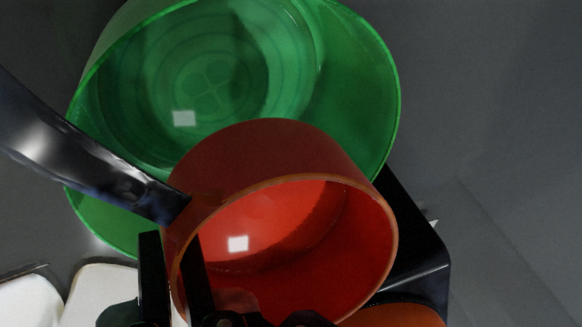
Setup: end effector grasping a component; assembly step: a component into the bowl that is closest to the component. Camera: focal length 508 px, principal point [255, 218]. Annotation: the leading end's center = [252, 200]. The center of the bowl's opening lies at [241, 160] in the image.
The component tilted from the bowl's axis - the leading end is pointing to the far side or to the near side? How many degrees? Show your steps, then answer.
If it were straight, the component would be seen about 48° from end-on
It's seen about 41° from end-on
Its back end leans 48 - 41 = 7° to the near side, so its leading end points to the far side
Answer: 7° to the far side

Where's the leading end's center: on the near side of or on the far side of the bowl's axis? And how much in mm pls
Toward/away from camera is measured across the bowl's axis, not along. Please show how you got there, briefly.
Leading end at [252, 200], bowl at [241, 160]
Gap along the axis ≈ 6.3 mm
Pushed straight in, it lands at [247, 188]
Its miss has a component of 28.8 px to the far side
Scale that way ≈ 2.0 px/mm
Offset = 28.8 / 2.0 = 14.4 mm
Answer: 14.4 mm to the far side

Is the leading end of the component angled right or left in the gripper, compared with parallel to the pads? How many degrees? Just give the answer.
2° left

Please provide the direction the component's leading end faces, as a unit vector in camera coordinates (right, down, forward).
[-0.26, -0.63, 0.73]

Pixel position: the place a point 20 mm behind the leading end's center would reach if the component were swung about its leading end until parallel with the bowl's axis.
[269, 241]

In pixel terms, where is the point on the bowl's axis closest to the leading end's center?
[246, 172]
